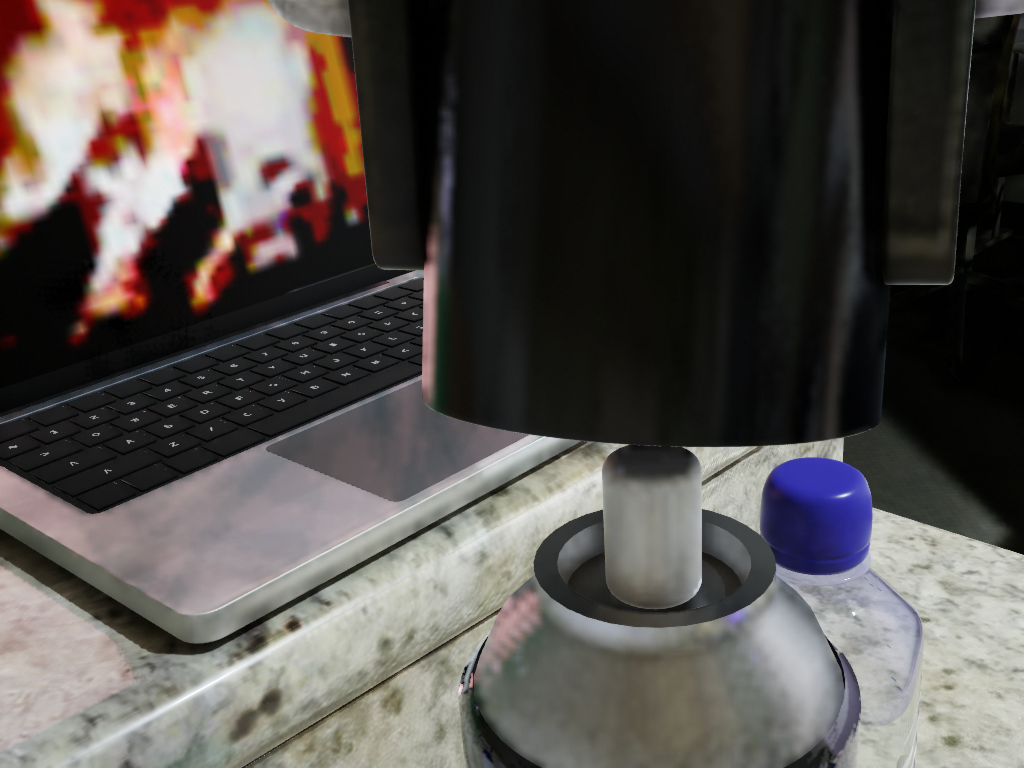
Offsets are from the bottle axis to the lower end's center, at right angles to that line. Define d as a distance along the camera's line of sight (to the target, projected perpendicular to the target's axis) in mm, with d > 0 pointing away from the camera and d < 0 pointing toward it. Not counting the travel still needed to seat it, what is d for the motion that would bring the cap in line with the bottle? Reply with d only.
3.8

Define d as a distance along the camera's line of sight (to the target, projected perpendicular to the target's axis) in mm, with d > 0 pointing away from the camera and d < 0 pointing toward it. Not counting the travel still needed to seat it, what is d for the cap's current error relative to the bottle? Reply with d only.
-3.8

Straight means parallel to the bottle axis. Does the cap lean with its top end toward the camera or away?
away

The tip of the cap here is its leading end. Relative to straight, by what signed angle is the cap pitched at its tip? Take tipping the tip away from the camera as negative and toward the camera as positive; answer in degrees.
+14°

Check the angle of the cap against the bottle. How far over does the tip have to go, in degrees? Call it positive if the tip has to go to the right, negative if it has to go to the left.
+3°

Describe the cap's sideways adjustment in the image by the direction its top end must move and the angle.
Left, 3°
